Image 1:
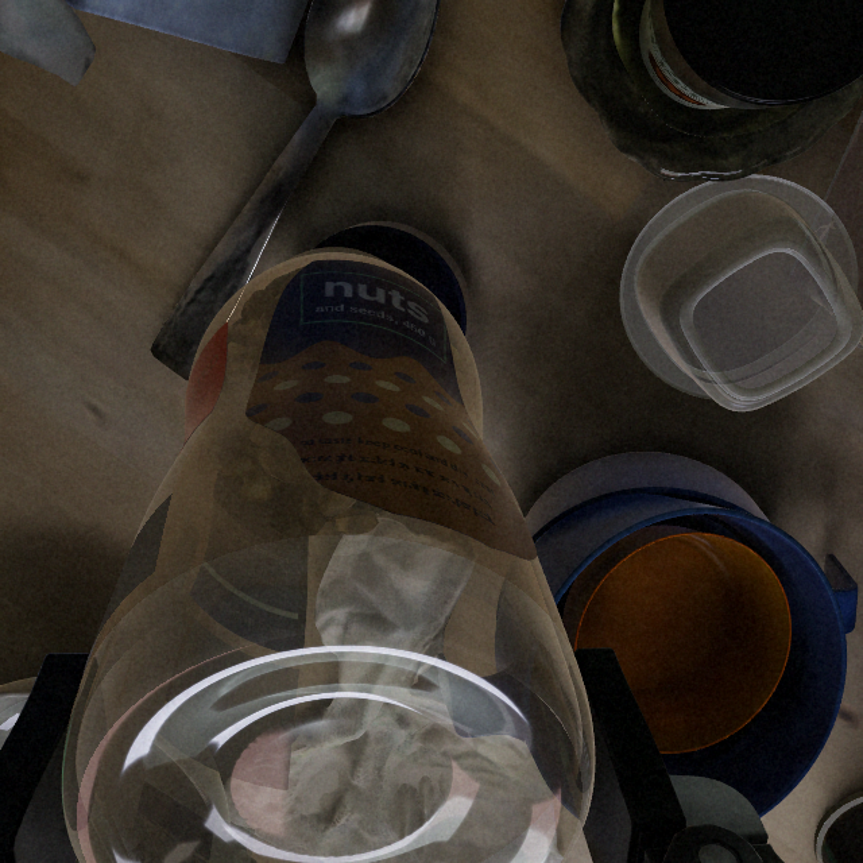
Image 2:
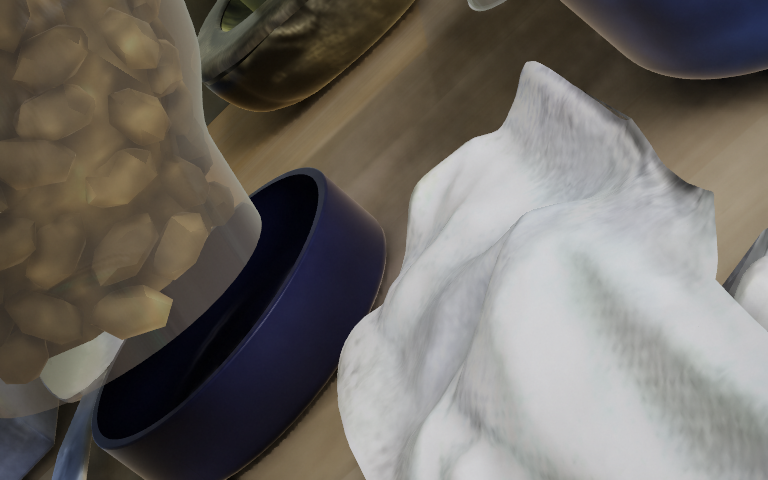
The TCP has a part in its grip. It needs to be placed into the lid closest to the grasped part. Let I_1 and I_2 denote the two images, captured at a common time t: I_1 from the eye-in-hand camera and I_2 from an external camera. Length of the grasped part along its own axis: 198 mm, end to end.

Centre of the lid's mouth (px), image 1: (375, 318)
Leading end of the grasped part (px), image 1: (336, 333)
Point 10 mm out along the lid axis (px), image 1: (369, 324)
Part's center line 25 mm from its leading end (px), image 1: (336, 359)
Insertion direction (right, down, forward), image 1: [0.15, -0.33, 0.93]
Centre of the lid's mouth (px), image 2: (205, 301)
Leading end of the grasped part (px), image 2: (118, 305)
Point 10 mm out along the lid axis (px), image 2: (165, 270)
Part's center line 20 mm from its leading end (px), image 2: (55, 218)
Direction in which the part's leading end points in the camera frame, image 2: [0.49, 0.78, 0.38]
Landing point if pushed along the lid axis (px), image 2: (176, 349)
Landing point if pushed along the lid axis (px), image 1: (346, 324)
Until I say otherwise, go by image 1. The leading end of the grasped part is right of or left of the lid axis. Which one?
Left
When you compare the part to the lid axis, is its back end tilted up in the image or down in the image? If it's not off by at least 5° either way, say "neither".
Down
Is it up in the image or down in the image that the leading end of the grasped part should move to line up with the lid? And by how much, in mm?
2.6 mm up
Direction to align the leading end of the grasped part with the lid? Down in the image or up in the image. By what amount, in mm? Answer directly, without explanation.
2.6 mm up
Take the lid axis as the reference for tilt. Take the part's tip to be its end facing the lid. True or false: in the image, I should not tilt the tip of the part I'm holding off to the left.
True
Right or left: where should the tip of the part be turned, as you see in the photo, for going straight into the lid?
right
